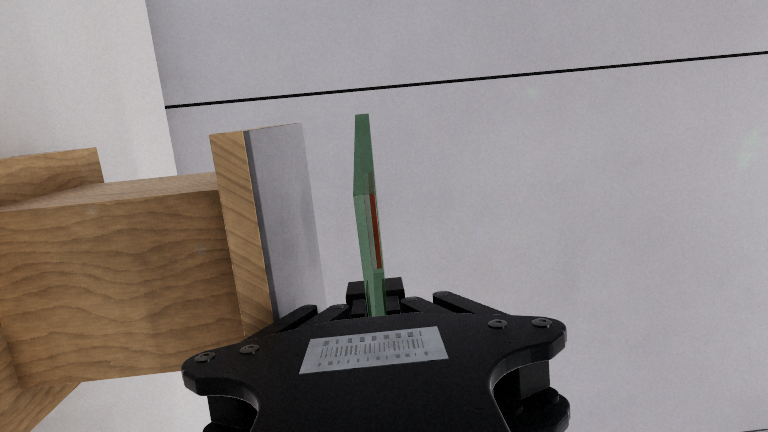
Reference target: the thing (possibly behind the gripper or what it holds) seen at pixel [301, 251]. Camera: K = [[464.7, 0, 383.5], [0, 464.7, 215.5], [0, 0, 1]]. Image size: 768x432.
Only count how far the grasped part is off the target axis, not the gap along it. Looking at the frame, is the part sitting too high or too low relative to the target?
Too low
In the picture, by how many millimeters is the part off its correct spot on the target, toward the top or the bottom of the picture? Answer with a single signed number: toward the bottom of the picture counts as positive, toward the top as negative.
+1 mm
